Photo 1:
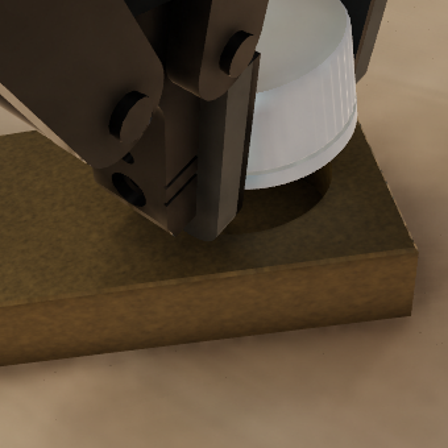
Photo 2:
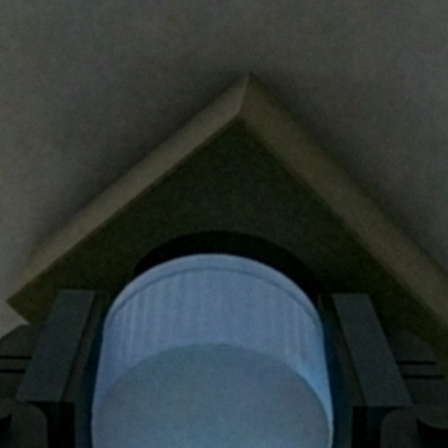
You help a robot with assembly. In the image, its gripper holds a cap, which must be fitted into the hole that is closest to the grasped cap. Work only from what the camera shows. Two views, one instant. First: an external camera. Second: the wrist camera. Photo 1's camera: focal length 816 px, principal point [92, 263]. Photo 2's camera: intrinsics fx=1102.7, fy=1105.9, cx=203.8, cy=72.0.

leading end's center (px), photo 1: [259, 123]
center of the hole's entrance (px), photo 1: [236, 173]
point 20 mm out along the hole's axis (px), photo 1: [229, 74]
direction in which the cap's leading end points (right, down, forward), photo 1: [0.27, 0.64, 0.72]
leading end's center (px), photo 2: [212, 347]
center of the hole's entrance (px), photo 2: [227, 324]
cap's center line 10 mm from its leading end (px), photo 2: [212, 396]
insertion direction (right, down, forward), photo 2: [0.16, -0.41, 0.90]
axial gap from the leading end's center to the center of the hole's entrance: 12.1 mm
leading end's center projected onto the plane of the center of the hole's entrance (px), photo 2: [225, 295]
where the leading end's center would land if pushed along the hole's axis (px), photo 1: [262, 182]
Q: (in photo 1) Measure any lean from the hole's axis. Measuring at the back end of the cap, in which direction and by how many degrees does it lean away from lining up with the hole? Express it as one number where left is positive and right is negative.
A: +5°
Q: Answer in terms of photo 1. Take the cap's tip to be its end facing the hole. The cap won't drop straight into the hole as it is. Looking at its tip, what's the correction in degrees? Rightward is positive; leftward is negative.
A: -5°
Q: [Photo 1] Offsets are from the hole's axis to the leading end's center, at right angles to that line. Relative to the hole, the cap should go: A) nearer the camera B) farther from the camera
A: B
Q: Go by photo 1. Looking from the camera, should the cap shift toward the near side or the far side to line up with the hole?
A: Far side
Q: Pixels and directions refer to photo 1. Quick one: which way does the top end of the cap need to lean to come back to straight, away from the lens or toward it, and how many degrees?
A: Away from the lens, 7°
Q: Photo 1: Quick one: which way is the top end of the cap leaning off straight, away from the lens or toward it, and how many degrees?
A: Toward the lens, 7°
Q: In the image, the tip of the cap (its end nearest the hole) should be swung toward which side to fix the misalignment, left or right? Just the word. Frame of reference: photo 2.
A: right
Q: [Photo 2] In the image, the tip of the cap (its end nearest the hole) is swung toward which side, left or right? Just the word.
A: left
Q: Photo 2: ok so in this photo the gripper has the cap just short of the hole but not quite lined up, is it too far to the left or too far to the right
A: too far to the left
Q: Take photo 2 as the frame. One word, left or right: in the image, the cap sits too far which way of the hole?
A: left
